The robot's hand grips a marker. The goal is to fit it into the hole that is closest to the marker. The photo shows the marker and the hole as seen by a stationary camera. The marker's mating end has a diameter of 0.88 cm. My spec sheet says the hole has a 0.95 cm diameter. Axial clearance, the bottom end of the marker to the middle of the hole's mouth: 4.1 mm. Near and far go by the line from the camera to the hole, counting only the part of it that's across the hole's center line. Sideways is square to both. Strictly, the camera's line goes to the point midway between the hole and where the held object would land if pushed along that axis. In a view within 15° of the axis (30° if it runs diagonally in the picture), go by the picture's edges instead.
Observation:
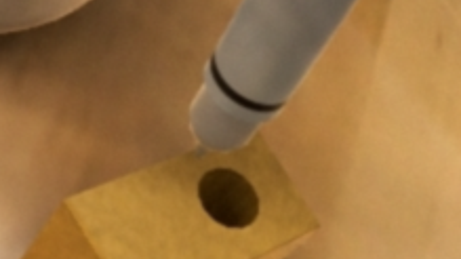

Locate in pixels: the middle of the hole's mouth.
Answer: (229, 197)

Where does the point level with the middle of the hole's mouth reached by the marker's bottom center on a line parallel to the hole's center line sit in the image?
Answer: (185, 170)

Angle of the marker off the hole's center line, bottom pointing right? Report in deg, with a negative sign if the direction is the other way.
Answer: +5

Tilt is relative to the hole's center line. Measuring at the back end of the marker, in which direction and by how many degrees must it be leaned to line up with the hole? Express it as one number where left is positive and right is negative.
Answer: -5°

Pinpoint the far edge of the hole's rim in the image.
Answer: (246, 178)

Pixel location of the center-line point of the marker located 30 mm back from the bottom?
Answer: (298, 3)

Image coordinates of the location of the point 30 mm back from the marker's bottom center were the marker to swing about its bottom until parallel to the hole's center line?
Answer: (316, 18)

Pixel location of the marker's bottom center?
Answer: (198, 155)

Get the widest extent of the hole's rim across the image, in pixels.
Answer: 69 px

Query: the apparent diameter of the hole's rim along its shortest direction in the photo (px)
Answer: 51 px

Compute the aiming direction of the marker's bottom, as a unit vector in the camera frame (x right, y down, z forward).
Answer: [-0.46, 0.50, 0.74]
